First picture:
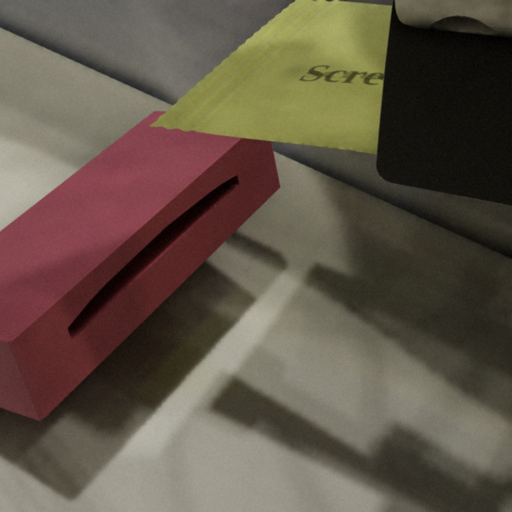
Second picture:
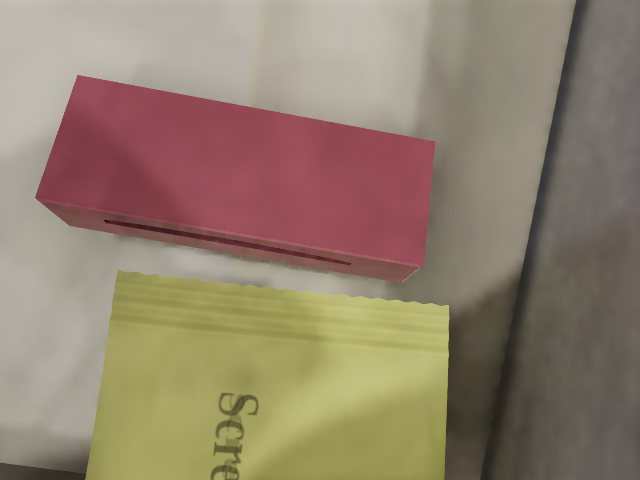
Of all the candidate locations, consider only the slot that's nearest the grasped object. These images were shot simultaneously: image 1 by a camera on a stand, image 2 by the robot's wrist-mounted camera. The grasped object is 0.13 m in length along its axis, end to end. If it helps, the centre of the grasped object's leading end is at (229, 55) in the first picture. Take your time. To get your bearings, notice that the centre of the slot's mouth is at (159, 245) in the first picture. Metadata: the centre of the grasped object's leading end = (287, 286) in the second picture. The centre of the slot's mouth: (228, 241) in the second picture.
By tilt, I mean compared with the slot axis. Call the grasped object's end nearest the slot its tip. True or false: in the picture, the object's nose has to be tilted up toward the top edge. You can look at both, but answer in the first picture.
False
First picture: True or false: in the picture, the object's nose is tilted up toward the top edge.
True
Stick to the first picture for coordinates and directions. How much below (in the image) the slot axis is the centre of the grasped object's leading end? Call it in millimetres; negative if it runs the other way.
-38.2
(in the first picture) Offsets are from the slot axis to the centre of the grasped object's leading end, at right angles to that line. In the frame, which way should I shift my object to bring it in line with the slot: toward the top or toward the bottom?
bottom
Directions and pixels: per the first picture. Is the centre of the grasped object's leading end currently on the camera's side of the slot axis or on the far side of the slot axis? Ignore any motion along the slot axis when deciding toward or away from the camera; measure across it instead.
camera's side
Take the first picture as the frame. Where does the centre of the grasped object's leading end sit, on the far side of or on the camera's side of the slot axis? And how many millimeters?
camera's side, 3.3 mm
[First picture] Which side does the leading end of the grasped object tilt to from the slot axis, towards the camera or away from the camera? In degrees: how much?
towards, 8 degrees
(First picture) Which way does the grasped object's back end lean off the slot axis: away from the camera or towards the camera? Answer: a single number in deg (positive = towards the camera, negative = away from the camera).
-8
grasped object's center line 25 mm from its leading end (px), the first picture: (355, 70)
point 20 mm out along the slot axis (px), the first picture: (239, 257)
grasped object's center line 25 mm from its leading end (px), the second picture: (270, 437)
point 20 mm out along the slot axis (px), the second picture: (211, 322)
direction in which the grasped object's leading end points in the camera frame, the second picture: [0.10, -0.99, 0.13]
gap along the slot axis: 15.6 mm
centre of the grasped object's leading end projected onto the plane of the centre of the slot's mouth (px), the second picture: (301, 203)
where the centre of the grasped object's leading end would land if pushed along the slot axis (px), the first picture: (164, 56)
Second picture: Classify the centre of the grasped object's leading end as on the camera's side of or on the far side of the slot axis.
camera's side
